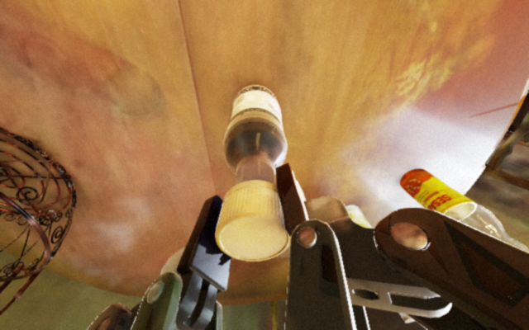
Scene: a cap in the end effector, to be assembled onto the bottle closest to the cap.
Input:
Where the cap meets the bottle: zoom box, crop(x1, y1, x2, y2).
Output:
crop(200, 110, 340, 250)
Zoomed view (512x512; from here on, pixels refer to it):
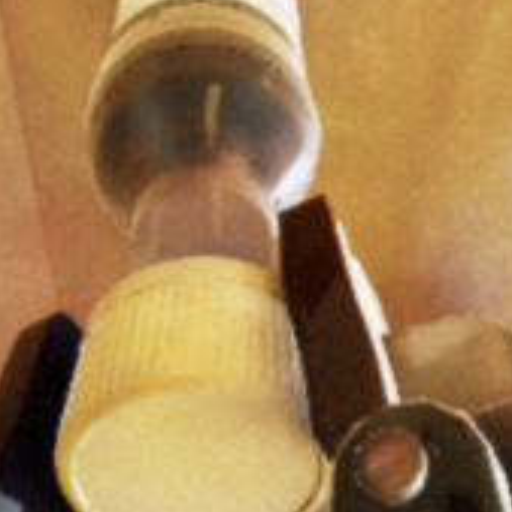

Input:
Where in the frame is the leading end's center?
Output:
[204, 352]

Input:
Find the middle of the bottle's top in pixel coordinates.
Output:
[213, 306]

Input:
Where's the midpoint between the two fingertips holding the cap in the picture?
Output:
[198, 309]

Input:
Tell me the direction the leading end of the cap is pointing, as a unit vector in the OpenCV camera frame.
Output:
[-0.04, -0.51, 0.86]

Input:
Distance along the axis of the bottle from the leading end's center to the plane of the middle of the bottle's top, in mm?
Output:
12 mm

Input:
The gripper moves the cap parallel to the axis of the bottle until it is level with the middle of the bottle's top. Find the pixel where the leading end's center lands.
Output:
[203, 297]

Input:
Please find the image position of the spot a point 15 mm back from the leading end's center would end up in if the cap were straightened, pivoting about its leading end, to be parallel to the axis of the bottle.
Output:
[205, 444]

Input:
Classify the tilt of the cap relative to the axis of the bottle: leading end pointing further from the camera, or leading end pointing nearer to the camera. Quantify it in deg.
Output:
further, 1°

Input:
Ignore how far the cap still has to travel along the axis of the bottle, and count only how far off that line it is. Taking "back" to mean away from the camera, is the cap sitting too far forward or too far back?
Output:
too far forward

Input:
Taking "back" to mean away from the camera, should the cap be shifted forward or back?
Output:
back

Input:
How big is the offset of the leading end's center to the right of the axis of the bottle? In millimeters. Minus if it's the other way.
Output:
-2

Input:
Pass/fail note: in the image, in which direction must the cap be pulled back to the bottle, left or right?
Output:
Right
